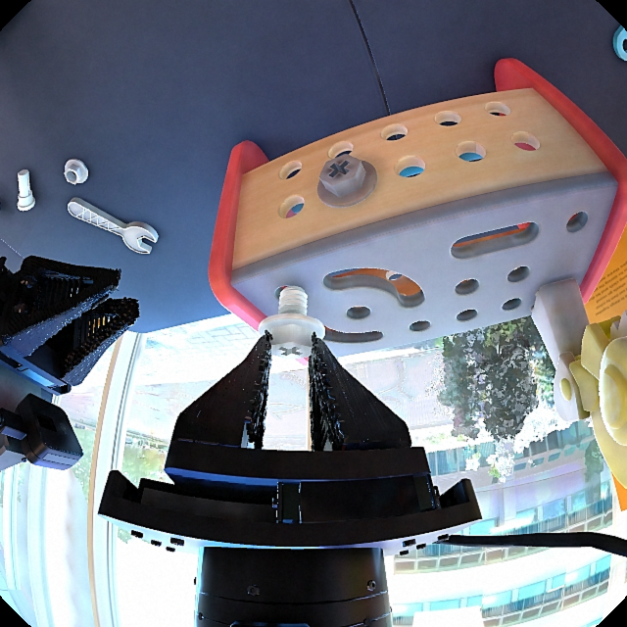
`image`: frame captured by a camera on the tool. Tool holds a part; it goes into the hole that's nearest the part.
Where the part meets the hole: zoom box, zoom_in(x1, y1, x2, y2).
zoom_in(230, 250, 340, 360)
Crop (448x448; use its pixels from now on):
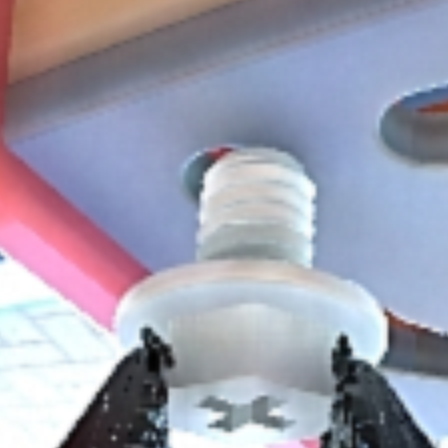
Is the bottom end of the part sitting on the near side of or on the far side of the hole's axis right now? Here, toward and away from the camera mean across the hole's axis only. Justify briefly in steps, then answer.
Leading end at [255, 174], hole at [238, 182]
Gap along the axis ≈ 2.3 mm
Pushed straight in, it lands at [256, 160]
Its miss has a component of 23.1 px to the near side
Scale that way ≈ 4.15 px/mm
Offset = 23.1 / 4.15 = 5.6 mm
=> Near side
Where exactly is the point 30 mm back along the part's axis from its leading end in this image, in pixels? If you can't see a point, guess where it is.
[246, 376]
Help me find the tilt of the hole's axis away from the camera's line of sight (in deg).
55°
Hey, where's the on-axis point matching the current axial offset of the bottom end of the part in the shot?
[237, 196]
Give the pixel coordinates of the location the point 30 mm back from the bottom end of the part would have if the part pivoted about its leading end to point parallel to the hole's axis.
[245, 375]
